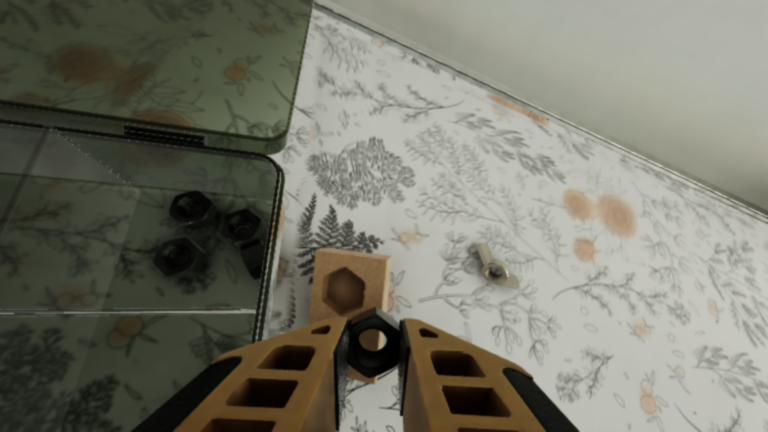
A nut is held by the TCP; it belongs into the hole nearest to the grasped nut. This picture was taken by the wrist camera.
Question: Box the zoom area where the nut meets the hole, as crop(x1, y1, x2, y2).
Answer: crop(240, 170, 490, 420)
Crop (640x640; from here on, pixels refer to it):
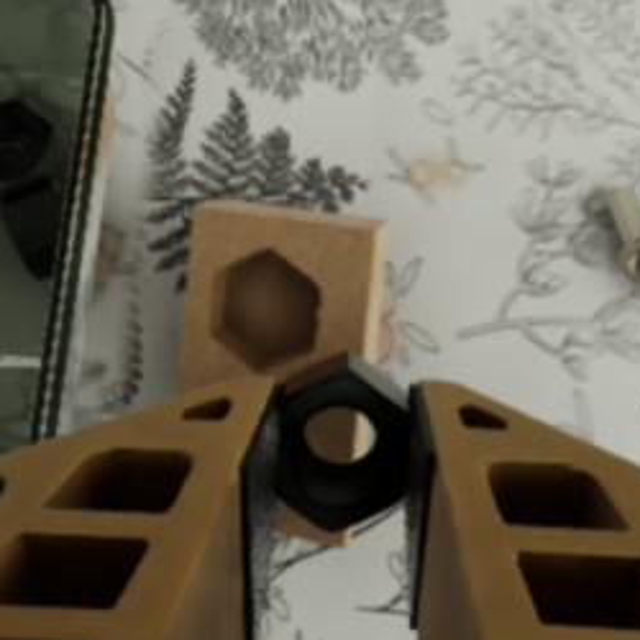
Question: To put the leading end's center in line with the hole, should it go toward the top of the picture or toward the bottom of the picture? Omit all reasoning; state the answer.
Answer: Up
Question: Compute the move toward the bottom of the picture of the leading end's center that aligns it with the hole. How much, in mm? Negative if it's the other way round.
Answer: -9
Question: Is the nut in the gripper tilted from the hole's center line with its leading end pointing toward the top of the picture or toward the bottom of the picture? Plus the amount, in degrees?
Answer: Down, 5°
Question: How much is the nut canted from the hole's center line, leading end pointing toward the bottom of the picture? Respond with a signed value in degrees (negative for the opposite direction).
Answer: 5
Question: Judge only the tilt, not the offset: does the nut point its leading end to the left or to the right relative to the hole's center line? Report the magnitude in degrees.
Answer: Left, 12°
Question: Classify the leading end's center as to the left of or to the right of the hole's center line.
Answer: Right
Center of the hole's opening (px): x=263, y=310
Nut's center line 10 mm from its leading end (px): x=338, y=451
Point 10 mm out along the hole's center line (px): x=241, y=327
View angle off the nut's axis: 19°
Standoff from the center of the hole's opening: 21 mm
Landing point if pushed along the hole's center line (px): x=370, y=368
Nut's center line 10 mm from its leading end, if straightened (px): x=322, y=457
